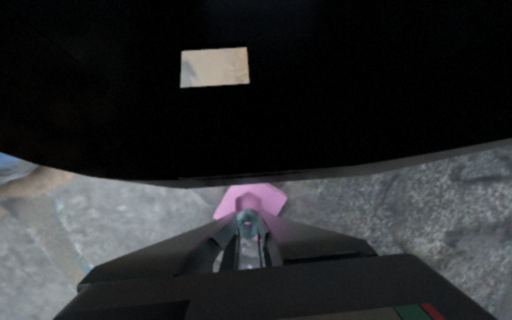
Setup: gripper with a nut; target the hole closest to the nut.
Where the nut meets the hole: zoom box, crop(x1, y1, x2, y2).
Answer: crop(190, 150, 290, 250)
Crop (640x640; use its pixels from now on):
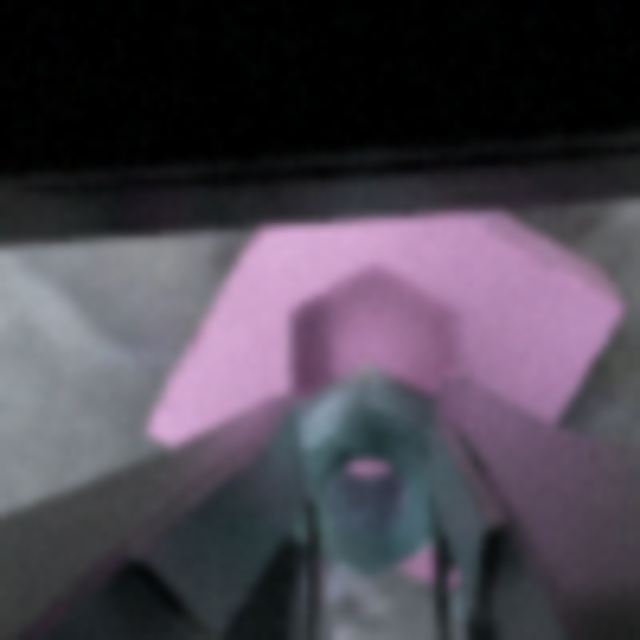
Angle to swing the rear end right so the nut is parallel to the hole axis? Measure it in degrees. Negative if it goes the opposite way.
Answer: 1
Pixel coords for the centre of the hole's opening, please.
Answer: [372, 358]
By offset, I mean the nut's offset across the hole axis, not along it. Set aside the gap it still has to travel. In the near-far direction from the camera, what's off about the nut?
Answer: It's too far from the camera.
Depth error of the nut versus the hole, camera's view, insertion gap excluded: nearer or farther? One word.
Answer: farther
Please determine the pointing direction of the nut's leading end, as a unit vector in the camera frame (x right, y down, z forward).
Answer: [-0.03, -0.16, 0.99]
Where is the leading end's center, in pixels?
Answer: [369, 440]
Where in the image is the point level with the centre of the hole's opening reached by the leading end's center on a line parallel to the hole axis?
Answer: [370, 384]
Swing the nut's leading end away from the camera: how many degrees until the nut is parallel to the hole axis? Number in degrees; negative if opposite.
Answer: 3
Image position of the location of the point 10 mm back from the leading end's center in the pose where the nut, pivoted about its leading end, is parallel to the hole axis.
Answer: [368, 488]
